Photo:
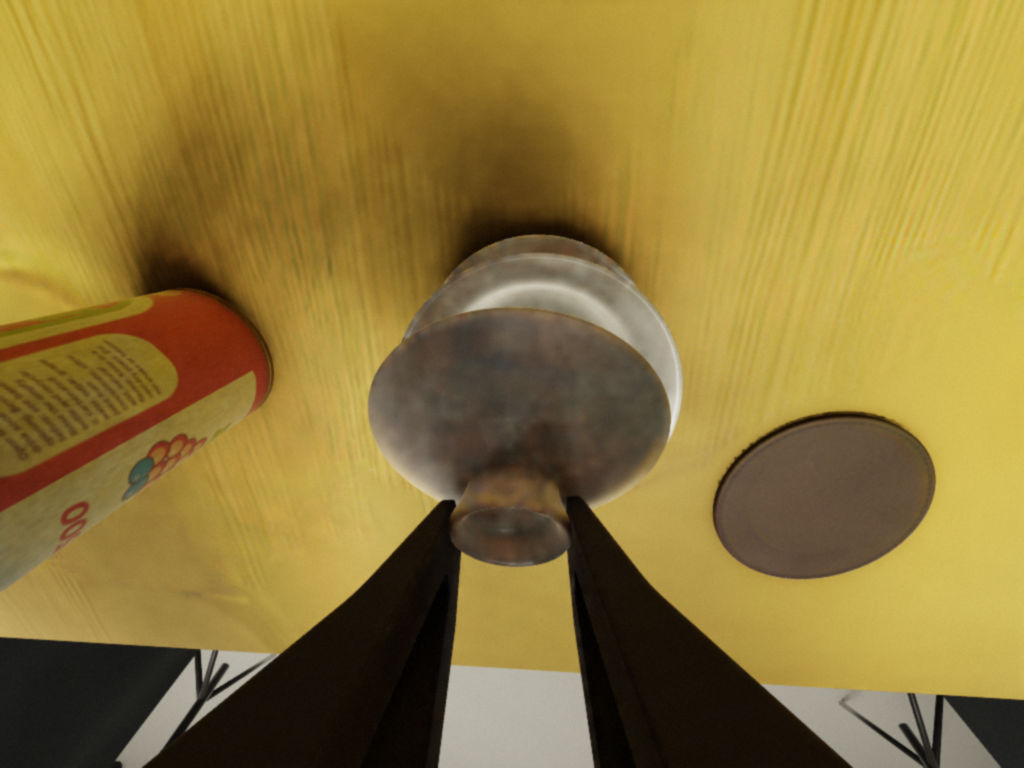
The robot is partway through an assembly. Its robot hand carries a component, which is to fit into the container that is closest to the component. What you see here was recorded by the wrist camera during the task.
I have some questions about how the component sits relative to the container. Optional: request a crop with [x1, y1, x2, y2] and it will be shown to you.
[250, 140, 790, 680]
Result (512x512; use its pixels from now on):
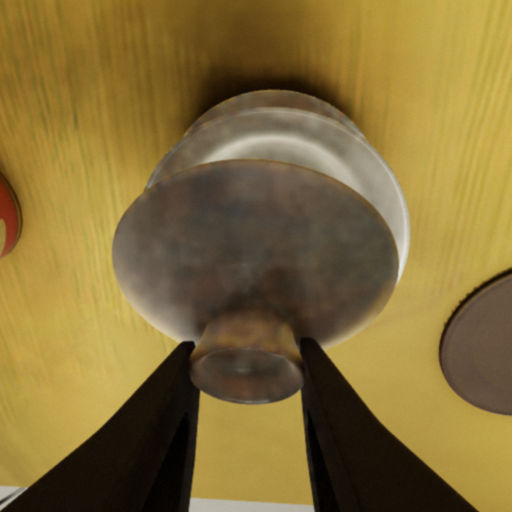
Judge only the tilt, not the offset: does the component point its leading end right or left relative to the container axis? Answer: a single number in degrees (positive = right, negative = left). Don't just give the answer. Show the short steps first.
Leading end at (253, 278)
20 mm back along its center line: (248, 342)
If it were straight, that would be at (247, 324)
The difference has a component of 2.2 px right
At about 4.43 px/mm, that's 2.2 / 4.43 = 0.5 mm
Its tail end leans asin(0.5 / 20) = 1° that way, so its leading end points left
=> -1
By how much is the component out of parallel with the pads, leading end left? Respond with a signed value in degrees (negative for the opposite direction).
-3
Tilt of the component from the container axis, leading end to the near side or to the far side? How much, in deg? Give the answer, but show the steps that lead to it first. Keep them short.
Leading end at (253, 278)
20 mm back along its center line: (248, 342)
If it were straight, that would be at (247, 324)
The difference has a component of 21.3 px to the far side
At about 3.57 px/mm, that's 21.3 / 3.57 = 6.0 mm
Its tail end leans asin(6.0 / 20) = 17° that way, so its leading end points to the near side
=> 17° to the near side
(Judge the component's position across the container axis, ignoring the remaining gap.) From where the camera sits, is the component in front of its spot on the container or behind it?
in front
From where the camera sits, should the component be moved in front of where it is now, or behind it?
behind
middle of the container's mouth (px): (270, 248)
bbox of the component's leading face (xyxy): [114, 156, 397, 353]
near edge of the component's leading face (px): (261, 156)
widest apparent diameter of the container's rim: 254 px
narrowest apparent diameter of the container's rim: 227 px
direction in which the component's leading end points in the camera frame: [0.06, -0.66, 0.75]
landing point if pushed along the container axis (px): (257, 242)
